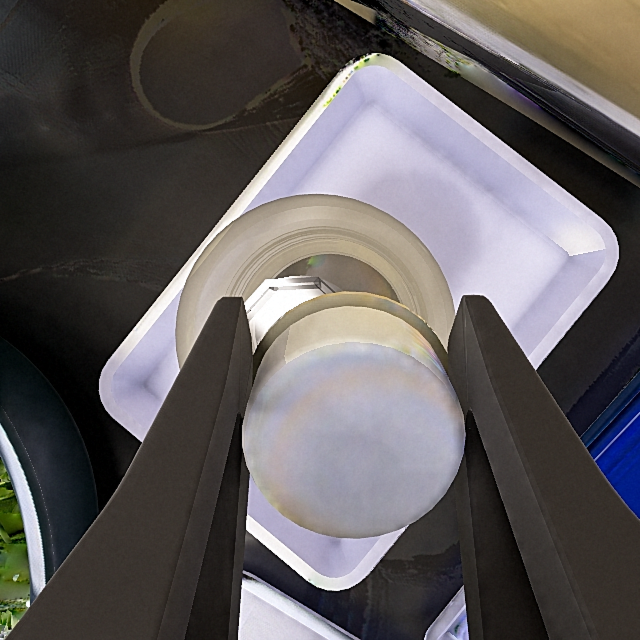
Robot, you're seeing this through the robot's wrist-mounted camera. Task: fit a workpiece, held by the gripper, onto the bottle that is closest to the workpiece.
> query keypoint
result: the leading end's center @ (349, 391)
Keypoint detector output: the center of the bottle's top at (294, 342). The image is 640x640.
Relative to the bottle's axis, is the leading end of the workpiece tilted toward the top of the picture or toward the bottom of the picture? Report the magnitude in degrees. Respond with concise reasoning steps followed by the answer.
Leading end at (349, 391)
10 mm back along its center line: (351, 419)
If it were straight, that would be at (350, 399)
The difference has a component of 20.3 px toward the bottom of the picture
At about 7.01 px/mm, that's 20.3 / 7.01 = 2.9 mm
Its rear end leans asin(2.9 / 10) = 17° that way, so its leading end points toward the top of the picture
Final answer: Up, 17°
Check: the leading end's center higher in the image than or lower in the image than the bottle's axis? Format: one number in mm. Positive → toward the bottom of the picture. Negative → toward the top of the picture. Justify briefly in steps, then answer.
Leading end at (349, 391), bottle at (294, 342)
Gap along the axis ≈ 16.7 mm
Pushed straight on, it lands at (348, 381)
Its miss has a component of 39.4 px toward the bottom of the picture
Scale that way ≈ 5.39 px/mm
Offset = 39.4 / 5.39 = 7.3 mm
Final answer: 7.3
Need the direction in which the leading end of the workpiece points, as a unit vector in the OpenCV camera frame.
[0.01, -0.28, 0.96]
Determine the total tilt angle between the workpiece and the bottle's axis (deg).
17°
